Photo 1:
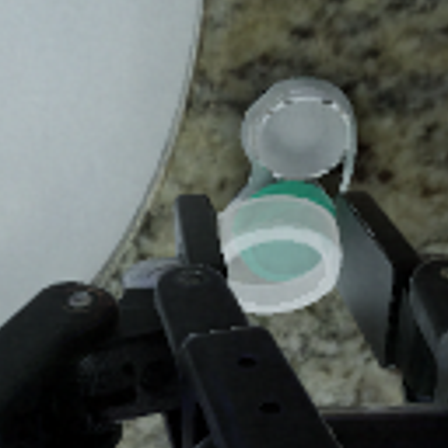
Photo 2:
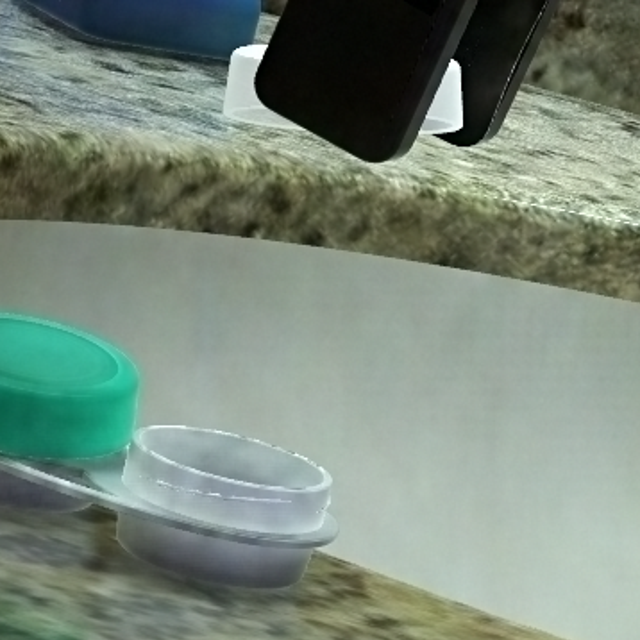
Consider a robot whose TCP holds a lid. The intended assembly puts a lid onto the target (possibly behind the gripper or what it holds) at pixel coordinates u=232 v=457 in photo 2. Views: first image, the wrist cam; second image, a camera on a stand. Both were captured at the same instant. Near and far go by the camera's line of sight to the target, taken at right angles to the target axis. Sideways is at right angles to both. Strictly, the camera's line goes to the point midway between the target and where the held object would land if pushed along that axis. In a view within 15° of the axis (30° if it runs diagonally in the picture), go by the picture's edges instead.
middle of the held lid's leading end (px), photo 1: (267, 243)
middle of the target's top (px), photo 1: (301, 140)
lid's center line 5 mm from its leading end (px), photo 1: (271, 260)
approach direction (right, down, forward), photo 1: [0.00, -0.51, 0.86]
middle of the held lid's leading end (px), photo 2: (342, 121)
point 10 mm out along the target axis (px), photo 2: (249, 384)
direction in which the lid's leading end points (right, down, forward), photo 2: [-0.06, 0.98, 0.17]
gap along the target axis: 44 mm
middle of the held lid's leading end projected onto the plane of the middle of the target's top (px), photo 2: (268, 436)
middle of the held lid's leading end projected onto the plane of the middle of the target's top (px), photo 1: (239, 147)
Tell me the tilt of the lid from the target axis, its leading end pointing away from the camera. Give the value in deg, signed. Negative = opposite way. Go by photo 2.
-3.7
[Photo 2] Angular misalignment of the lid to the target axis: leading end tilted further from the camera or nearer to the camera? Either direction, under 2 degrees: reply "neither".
nearer
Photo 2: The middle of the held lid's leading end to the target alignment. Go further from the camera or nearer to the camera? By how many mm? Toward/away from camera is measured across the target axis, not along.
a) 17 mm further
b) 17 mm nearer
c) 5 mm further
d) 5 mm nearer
b
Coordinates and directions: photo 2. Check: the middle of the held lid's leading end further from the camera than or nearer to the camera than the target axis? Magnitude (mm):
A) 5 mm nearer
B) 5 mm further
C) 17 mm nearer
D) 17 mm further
D
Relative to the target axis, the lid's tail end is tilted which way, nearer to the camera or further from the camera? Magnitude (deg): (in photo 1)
further, 10.2 degrees
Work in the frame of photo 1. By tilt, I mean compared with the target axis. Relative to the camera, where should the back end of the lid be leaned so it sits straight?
Toward the camera
